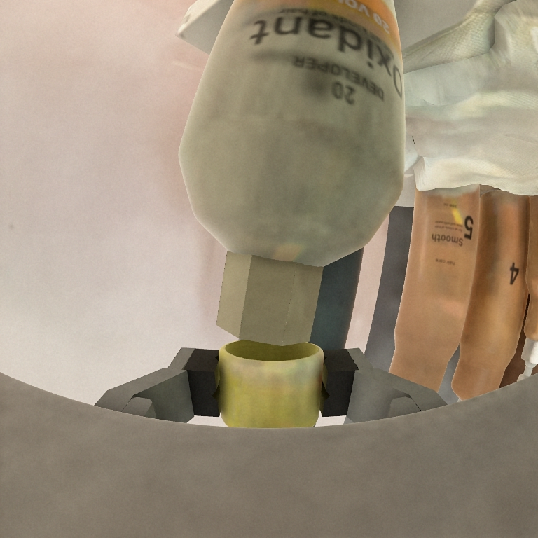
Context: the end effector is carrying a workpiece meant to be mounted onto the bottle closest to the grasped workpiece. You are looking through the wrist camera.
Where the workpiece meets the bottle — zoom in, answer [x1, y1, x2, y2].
[180, 240, 370, 430]
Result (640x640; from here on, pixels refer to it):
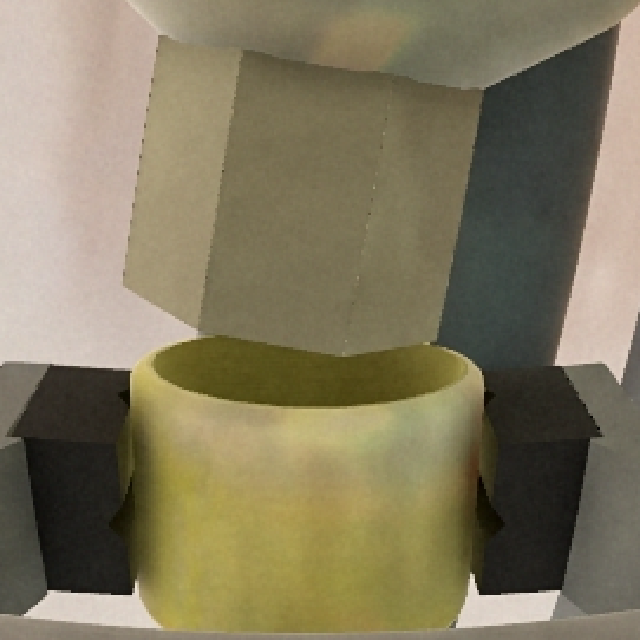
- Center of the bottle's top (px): x=282, y=298
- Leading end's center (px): x=307, y=362
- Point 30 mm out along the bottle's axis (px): x=234, y=580
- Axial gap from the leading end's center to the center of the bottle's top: 7 mm
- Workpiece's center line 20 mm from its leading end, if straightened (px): x=275, y=537
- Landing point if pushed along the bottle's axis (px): x=320, y=288
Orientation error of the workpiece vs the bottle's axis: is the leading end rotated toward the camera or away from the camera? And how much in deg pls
Away, 5 degrees
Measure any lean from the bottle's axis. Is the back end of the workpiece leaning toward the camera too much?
Yes
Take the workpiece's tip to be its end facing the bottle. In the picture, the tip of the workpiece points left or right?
left
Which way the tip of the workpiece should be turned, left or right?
It should be turned to the right.
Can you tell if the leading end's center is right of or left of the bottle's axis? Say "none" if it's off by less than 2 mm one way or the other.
Right
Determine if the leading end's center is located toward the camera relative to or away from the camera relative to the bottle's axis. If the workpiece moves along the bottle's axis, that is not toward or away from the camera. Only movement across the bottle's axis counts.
Away
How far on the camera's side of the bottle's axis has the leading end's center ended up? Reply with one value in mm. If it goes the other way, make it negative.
-6
